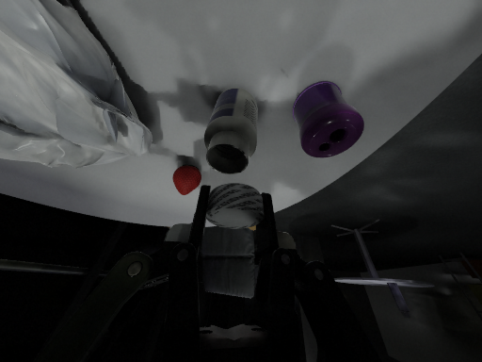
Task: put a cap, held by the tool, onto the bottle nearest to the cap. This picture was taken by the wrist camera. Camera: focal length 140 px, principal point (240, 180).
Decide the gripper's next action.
Swing the cap's tail end 4° left and 3° away from the camera, pivoting on its leading end. Move the cap 10.6 mm left and 10.9 mm toward the camera. Then guide it straight on.
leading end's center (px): (235, 198)
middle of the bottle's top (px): (227, 161)
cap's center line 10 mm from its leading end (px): (235, 210)
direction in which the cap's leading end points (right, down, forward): [0.01, -0.78, 0.62]
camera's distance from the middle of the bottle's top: 11.3 cm
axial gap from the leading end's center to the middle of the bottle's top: 26.1 mm
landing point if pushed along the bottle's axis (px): (238, 171)
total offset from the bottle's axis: 15.2 mm
